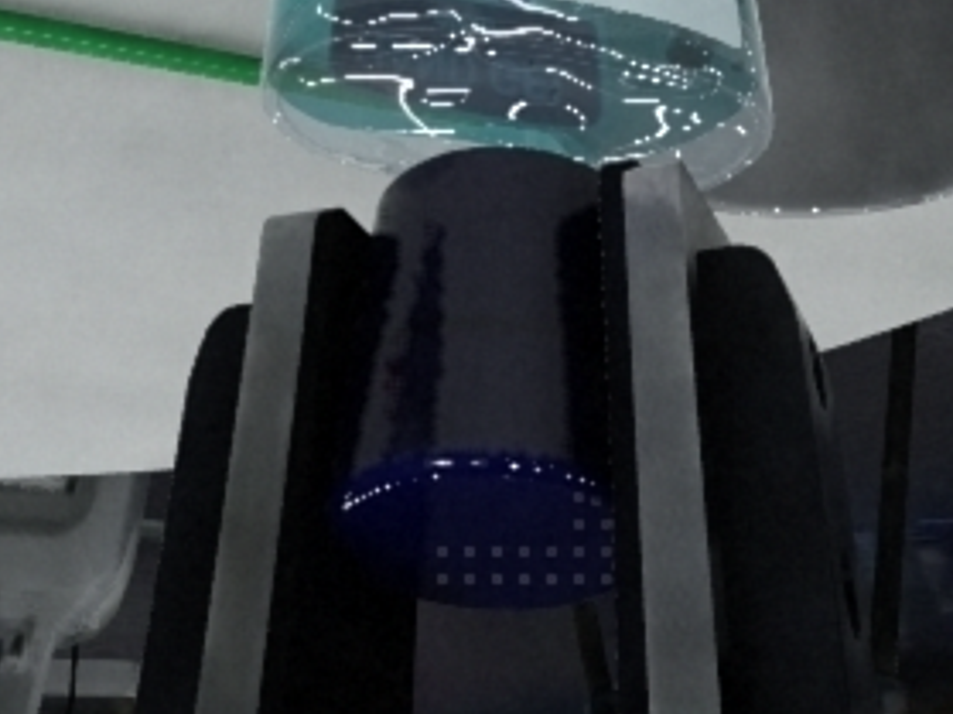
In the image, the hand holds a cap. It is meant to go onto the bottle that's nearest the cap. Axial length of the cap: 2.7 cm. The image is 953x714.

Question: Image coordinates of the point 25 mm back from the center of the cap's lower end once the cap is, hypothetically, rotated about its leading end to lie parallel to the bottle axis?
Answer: (512, 544)

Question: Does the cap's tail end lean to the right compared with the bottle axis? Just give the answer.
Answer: no

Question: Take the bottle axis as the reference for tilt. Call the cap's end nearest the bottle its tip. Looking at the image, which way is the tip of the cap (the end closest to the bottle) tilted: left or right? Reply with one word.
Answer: right

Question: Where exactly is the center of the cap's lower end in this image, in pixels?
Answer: (509, 227)

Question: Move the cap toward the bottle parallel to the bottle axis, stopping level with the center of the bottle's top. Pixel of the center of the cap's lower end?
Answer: (508, 164)

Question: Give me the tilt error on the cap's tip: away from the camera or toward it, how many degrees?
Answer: Away from the camera, 10°

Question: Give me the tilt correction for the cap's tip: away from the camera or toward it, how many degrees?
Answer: Toward the camera, 10°

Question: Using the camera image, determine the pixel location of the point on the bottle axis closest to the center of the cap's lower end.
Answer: (526, 229)

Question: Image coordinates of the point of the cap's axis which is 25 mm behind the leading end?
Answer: (490, 524)

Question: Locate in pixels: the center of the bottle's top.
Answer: (524, 166)

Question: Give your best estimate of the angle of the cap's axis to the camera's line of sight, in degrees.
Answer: 56°

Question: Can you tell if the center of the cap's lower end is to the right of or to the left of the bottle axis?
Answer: left

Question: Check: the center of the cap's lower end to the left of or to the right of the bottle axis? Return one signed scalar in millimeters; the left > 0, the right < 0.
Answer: 1.5

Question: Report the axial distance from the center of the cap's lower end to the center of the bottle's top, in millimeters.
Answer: 6.0 mm
